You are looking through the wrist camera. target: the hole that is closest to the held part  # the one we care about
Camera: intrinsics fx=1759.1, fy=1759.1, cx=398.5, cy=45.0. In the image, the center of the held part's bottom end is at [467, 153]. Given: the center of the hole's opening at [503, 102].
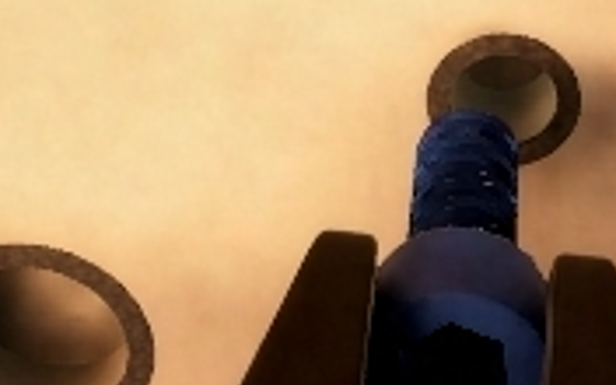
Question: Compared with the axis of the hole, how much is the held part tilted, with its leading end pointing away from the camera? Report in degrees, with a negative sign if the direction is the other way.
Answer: 0
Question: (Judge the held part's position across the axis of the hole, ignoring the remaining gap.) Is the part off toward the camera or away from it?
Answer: away
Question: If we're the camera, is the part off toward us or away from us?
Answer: away from us
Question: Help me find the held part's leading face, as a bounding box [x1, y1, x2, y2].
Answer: [416, 109, 517, 195]
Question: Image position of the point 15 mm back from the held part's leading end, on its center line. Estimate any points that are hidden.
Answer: [462, 262]
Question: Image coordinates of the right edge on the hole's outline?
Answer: [557, 102]
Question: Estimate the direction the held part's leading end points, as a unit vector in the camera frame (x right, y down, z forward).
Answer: [0.06, -0.47, 0.88]
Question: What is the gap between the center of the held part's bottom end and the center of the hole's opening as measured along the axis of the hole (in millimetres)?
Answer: 5.1
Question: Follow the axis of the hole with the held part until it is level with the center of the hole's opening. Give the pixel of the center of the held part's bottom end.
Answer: [468, 121]
